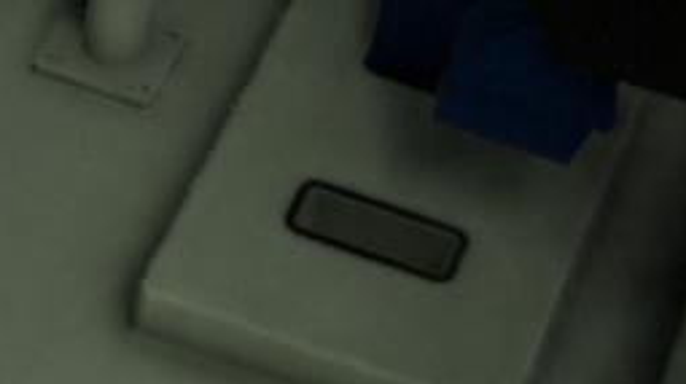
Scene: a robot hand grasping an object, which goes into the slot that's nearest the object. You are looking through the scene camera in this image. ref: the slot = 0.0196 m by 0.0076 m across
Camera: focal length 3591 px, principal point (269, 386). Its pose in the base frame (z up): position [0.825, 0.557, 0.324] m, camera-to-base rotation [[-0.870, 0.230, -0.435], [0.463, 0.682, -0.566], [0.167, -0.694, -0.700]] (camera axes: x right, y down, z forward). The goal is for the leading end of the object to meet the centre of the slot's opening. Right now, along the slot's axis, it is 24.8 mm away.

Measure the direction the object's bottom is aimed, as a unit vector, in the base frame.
[0.07, -0.23, -0.97]
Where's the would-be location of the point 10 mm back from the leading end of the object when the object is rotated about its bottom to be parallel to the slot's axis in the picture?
(520, 62)
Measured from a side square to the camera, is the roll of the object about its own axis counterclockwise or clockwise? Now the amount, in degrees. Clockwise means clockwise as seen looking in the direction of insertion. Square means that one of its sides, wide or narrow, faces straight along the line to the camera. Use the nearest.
Counterclockwise, 19°
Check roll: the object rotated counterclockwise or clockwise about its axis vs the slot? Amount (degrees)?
Counterclockwise, 12°
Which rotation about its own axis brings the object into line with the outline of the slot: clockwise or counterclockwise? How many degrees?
Clockwise, 12°
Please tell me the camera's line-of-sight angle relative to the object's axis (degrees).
44°
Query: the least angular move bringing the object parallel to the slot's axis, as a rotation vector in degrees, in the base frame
[13, 4, 0]
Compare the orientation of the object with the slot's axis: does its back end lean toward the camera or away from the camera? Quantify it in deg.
Toward, 8°
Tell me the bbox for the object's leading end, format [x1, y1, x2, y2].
[432, 79, 572, 166]
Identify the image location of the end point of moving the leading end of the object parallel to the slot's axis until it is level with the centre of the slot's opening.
(461, 266)
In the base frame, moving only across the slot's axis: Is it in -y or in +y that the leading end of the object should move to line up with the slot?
-y
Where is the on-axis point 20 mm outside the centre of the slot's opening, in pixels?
(407, 115)
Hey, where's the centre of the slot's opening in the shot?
(377, 230)
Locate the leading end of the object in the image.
(502, 123)
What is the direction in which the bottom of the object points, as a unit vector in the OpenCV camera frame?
[-0.33, 0.53, 0.78]
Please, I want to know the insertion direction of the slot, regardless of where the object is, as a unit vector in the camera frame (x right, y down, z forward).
[-0.17, 0.69, 0.70]
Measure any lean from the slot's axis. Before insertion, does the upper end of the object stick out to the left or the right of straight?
right
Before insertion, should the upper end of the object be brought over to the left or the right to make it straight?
left
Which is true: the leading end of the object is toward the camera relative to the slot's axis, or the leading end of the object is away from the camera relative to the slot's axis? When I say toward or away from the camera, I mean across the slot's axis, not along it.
Toward
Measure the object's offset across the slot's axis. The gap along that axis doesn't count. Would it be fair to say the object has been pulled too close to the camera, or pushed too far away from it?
pulled
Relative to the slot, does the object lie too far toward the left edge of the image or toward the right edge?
It lies too far toward the right edge.
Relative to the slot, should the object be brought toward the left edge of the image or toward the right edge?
It should be brought toward the left edge.
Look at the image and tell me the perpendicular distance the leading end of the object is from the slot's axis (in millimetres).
12.0 mm
